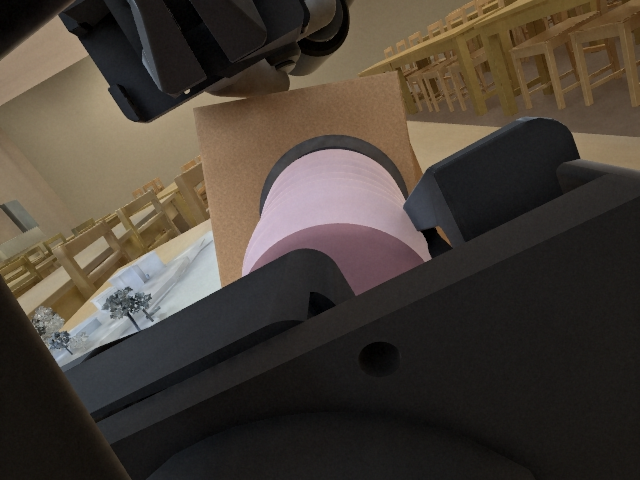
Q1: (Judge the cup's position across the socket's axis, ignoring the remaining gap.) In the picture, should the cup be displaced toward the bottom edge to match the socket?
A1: No
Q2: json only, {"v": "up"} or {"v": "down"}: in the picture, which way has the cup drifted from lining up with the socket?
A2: {"v": "down"}
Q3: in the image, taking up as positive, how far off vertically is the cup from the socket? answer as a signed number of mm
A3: -8.4 mm
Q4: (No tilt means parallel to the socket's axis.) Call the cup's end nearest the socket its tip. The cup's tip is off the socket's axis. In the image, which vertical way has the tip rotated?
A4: Up
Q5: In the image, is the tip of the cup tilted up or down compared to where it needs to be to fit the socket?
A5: up
